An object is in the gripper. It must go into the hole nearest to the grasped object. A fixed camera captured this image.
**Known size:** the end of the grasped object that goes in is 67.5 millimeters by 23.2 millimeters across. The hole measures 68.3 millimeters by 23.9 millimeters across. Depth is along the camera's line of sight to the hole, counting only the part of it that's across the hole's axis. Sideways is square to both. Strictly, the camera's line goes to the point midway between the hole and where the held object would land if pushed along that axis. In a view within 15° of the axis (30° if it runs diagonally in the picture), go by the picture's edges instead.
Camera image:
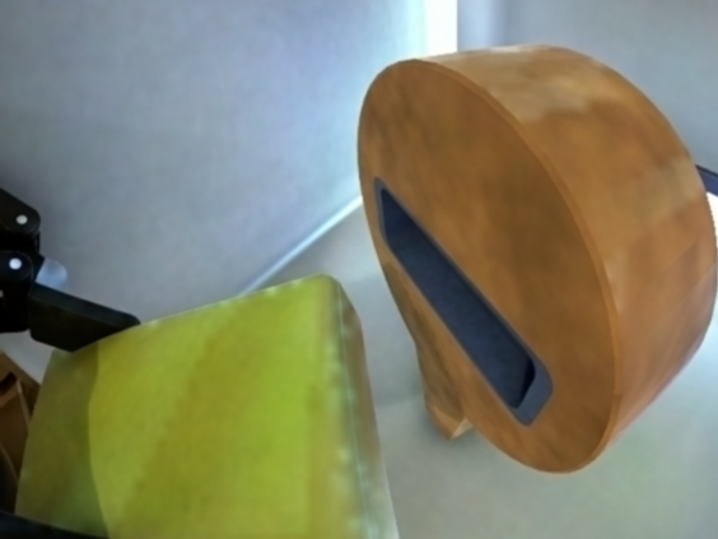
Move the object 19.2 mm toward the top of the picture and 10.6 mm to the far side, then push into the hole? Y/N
No. Tilt the object's rear end 9.8 degrees toward the bottom of the picture and 17.0 degrees to the near side, pivoting on its leading end. Then make that move, and push it straight in.
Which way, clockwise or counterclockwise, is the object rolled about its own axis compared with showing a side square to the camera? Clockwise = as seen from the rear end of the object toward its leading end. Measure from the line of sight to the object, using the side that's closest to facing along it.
counterclockwise
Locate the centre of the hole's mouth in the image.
(441,287)
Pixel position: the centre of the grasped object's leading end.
(367,417)
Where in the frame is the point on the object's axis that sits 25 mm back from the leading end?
(259,436)
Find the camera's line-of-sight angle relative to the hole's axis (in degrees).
69.6
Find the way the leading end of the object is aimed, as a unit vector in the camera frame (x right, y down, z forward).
[0.96, -0.29, 0.00]
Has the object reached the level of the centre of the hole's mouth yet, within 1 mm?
no
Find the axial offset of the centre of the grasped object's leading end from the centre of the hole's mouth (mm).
30.4
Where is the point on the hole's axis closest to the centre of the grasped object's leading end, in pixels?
(328,337)
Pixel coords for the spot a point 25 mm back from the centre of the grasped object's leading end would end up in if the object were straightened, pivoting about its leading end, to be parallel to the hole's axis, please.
(254,462)
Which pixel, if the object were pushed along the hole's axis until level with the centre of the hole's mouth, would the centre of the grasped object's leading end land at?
(493,352)
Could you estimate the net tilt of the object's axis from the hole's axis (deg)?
19.6
